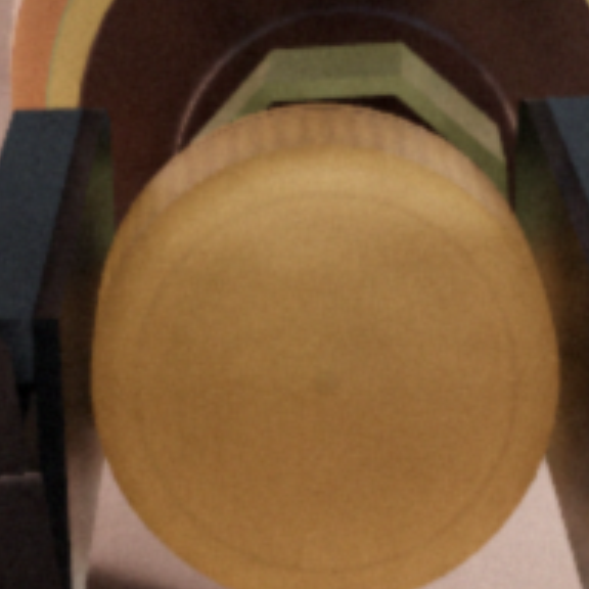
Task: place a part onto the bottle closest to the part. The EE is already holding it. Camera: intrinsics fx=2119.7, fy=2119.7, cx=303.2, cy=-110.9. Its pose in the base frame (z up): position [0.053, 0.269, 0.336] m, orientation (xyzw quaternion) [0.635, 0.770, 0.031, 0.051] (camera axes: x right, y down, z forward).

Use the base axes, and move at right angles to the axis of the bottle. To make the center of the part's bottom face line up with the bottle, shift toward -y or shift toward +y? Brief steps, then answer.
Move to the right ≈ 1.3 mm, along [-0.11, 0.99, 0.00]
Move further from the camera ≈ -4.5 mm, along [0.99, 0.11, 0.00]
y: 1.3 × 0.99 + -4.5 × 0.11 = 0.8 mm
So: +y

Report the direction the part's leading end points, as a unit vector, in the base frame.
[0.09, -0.05, -0.99]

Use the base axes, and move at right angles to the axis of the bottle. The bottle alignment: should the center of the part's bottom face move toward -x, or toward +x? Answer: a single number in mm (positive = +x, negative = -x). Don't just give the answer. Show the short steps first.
Move to the right ≈ 1.3 mm, along [-0.11, 0.99, 0.00]
Move further from the camera ≈ -4.5 mm, along [0.99, 0.11, 0.00]
x: 1.3 × -0.11 + -4.5 × 0.99 = -4.6 mm
So: -4.6

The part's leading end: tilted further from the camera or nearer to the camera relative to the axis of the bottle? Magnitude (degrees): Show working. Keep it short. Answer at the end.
If it were straight, the part would be seen about 18° from end-on
It's seen about 14° from end-on
Its back end leans 18 - 14 = 4° nearer to the camera, so its leading end points further from the camera
So: Further, 4°

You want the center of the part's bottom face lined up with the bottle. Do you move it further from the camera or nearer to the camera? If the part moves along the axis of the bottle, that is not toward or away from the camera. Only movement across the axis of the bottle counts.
Nearer

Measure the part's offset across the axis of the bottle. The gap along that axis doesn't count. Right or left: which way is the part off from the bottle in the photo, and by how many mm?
Left, 1.3 mm

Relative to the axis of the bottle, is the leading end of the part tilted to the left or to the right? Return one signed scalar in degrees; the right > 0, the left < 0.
-3

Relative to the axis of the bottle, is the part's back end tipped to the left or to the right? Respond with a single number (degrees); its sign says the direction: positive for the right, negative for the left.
3

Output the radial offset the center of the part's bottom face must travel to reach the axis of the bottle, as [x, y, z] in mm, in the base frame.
[-4.6, 0.8, 0.0]

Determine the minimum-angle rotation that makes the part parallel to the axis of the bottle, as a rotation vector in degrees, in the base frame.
[3, 5, 0]

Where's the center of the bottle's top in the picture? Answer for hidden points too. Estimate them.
[344, 242]

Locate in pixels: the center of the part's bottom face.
[319, 321]

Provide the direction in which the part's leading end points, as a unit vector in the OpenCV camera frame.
[-0.02, -0.04, 1.00]

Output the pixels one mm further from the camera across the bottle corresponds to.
13.2

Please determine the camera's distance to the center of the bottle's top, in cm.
15.9 cm

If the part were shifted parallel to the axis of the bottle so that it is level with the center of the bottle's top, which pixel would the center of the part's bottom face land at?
[321, 299]

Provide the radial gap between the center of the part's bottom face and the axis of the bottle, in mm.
4.7 mm
